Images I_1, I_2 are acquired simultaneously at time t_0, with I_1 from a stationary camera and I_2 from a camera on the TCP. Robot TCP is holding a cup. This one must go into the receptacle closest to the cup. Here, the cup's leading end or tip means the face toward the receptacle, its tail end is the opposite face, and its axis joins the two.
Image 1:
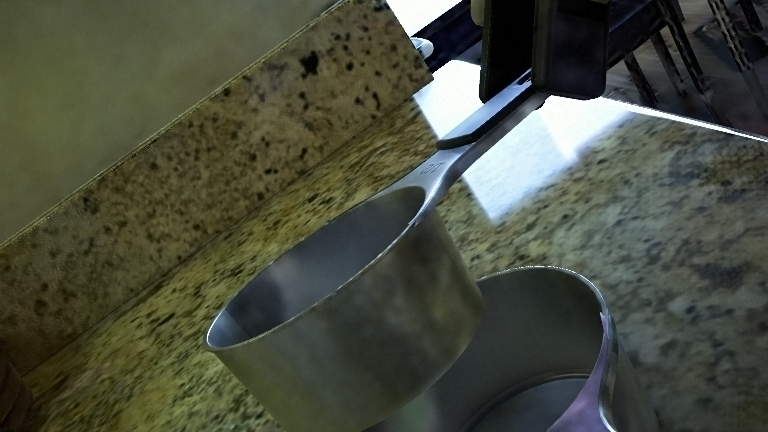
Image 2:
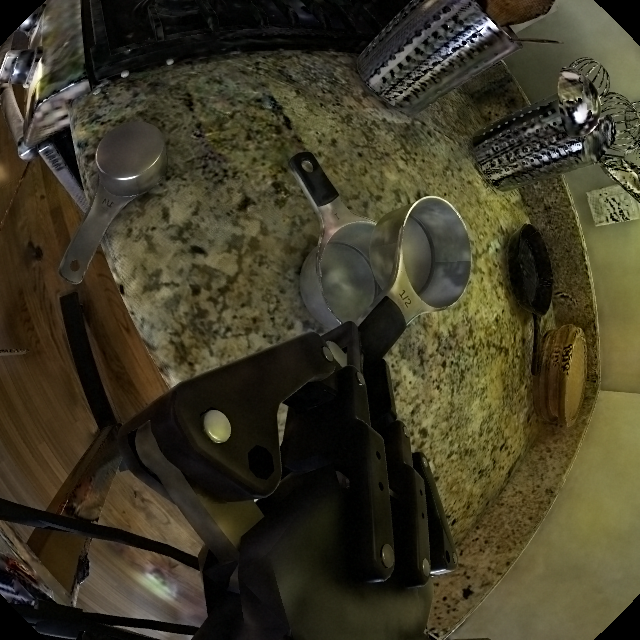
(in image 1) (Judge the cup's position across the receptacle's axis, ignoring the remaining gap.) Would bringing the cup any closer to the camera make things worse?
Yes
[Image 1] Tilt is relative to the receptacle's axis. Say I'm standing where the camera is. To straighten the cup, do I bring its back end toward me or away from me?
Toward
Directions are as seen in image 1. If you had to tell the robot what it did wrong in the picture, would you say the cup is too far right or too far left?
I'd say it's too far left.
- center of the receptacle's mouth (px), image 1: (468, 365)
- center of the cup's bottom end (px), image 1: (385, 360)
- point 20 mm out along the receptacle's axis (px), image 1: (433, 317)
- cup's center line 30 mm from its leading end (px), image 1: (324, 275)
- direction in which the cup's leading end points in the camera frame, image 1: [0.54, 0.81, 0.23]
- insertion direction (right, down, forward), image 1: [0.54, 0.76, 0.36]
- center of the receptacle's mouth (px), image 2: (372, 276)
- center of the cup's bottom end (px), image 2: (403, 255)
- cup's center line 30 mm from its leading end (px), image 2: (436, 253)
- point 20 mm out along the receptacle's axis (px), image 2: (389, 272)
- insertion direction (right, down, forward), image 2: [-0.44, 0.02, 0.90]
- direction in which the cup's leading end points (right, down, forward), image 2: [-0.47, -0.11, 0.88]
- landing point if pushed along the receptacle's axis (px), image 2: (385, 261)
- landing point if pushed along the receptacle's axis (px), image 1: (425, 411)
